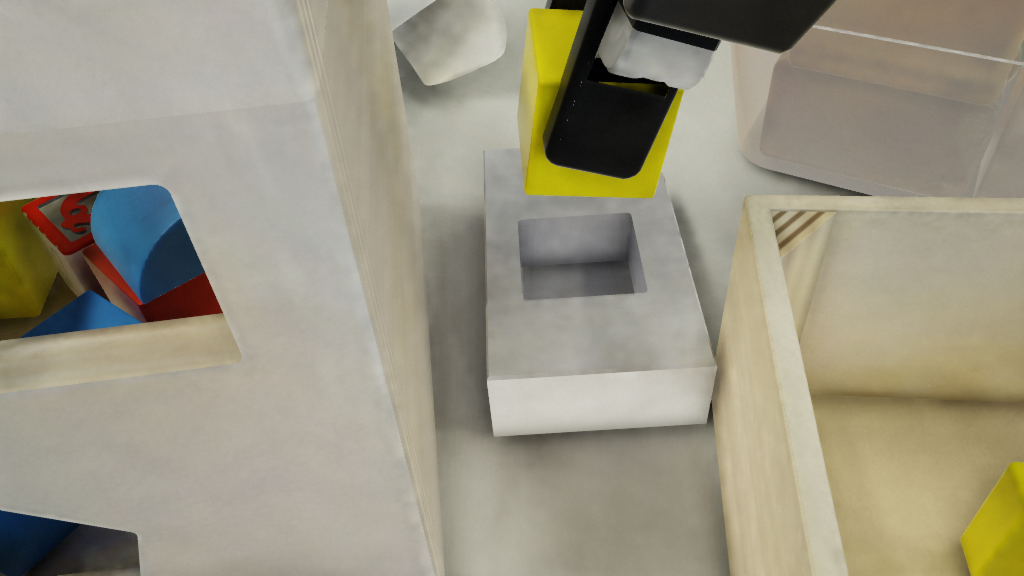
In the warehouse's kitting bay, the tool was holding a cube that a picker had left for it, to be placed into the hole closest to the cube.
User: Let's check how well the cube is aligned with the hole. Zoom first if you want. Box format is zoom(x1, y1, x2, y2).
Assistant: zoom(470, 70, 760, 360)
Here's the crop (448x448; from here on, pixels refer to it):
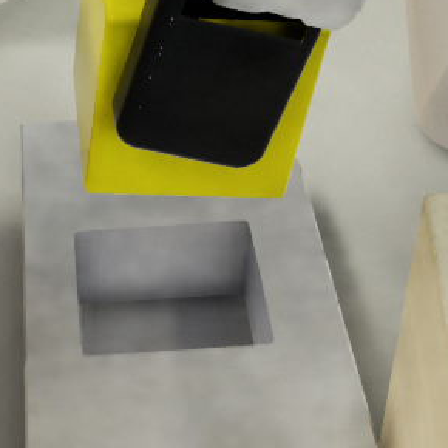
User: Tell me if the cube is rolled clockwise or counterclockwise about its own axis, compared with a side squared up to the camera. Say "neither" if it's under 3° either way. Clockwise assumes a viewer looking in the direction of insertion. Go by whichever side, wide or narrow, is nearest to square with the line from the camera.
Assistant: counterclockwise
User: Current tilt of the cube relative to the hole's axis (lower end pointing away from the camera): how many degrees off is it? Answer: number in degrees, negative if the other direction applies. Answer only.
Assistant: 2
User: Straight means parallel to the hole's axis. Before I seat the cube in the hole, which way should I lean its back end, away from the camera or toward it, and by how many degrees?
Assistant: Away from the camera, by 2 degrees.
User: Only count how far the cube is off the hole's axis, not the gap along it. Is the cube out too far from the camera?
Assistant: Yes
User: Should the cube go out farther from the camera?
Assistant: No
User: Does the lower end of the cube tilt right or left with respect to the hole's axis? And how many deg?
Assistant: 8° left
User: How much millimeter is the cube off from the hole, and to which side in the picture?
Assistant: 0.6 mm to the right
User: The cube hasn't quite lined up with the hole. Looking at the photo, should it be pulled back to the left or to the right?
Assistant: It should be pulled back to the left.
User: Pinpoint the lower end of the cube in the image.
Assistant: (173, 134)
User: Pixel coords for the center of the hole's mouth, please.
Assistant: (169, 284)
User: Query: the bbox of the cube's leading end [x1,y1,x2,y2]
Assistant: [71, 73, 284, 201]
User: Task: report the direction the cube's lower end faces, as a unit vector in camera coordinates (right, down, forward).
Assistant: [-0.09, 0.68, 0.73]
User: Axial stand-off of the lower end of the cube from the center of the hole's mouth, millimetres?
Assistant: 29.8 mm
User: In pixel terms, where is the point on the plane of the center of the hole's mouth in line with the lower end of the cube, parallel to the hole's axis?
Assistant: (172, 276)
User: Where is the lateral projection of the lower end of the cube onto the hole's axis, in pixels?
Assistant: (169, 142)
